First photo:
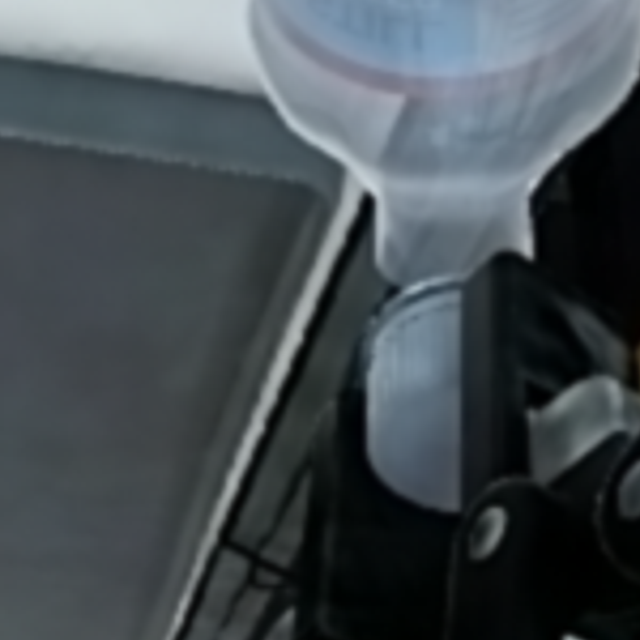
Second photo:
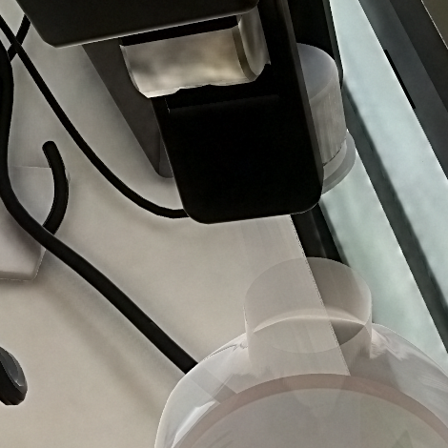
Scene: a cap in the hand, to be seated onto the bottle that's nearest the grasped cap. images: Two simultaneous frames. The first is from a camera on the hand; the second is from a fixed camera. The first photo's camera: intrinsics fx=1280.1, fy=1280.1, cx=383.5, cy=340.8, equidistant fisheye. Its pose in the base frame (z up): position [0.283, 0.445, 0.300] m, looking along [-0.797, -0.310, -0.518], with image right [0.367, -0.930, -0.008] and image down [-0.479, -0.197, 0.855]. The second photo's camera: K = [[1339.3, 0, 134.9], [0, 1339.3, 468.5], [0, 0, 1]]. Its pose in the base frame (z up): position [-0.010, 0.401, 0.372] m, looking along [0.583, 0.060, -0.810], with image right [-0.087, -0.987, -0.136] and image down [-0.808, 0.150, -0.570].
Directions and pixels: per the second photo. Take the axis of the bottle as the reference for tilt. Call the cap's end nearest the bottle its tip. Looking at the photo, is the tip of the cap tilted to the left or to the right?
To the right.
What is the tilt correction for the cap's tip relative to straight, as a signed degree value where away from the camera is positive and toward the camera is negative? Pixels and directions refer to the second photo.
+12°
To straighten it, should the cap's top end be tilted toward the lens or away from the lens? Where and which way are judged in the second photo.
Toward the lens, 12 degrees.
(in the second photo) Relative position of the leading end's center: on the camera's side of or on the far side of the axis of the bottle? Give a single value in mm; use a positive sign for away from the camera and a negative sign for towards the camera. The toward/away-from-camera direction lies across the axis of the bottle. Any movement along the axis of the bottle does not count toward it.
10.4
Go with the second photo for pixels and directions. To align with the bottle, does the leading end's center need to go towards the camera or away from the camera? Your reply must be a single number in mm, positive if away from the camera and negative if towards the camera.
-10.4
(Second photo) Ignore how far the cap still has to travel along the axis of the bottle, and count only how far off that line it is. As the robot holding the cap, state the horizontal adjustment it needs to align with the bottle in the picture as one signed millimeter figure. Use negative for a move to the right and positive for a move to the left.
-4.4 mm
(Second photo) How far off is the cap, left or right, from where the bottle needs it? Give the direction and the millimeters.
4.4 mm left
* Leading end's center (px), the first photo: (469, 351)
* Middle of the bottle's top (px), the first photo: (452, 190)
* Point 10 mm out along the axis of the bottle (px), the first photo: (453, 244)
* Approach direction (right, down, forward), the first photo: [0.01, -0.86, 0.52]
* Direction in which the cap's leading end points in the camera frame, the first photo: [0.01, -0.71, 0.70]
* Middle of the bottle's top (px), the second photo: (309, 348)
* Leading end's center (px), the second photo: (273, 168)
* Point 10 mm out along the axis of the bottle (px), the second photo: (307, 311)
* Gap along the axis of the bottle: 34.6 mm
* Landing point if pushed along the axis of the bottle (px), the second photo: (283, 307)
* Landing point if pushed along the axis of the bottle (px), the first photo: (462, 141)
